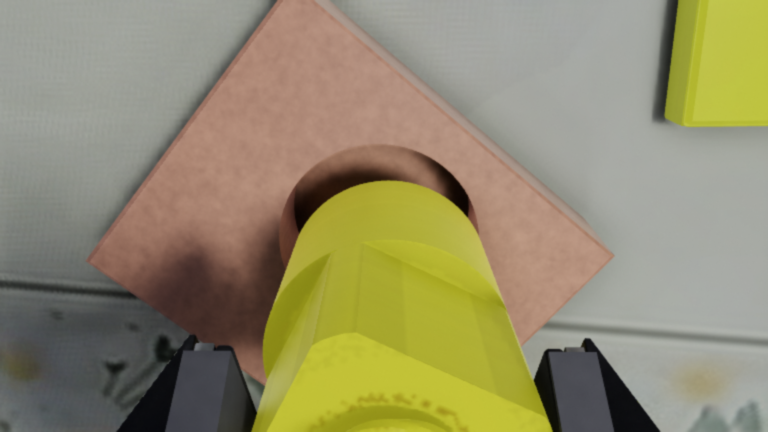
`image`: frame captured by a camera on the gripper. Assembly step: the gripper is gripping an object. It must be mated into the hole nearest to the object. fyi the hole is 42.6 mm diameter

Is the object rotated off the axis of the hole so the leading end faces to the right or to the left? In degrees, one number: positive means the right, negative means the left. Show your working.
Leading end at [388, 273]
50 mm back along its center line: [389, 414]
If it were straight, that would be at [383, 417]
The difference has a component of 5.5 px to the right
At about 7.08 px/mm, that's 5.5 / 7.08 = 0.8 mm
Its tail end leans asin(0.8 / 50) = 1° that way, so its leading end points to the left
=> -1
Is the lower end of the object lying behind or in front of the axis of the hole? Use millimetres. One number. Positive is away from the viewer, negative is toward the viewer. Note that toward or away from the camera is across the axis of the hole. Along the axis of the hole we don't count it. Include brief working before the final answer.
Leading end at [388, 273], hole at [378, 242]
Gap along the axis ≈ 2.8 mm
Pushed straight in, it lands at [388, 268]
Its miss has a component of 25.8 px away from the viewer
Scale that way ≈ 4.31 px/mm
Offset = 25.8 / 4.31 = 6.0 mm
=> 6.0
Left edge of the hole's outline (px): [279, 236]
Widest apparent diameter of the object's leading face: 194 px
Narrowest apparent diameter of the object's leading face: 178 px
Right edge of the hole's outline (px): [478, 247]
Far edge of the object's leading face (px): [383, 358]
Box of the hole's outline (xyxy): [279, 144, 478, 330]
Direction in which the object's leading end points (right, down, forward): [0.00, -0.32, 0.95]
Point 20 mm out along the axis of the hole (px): [375, 281]
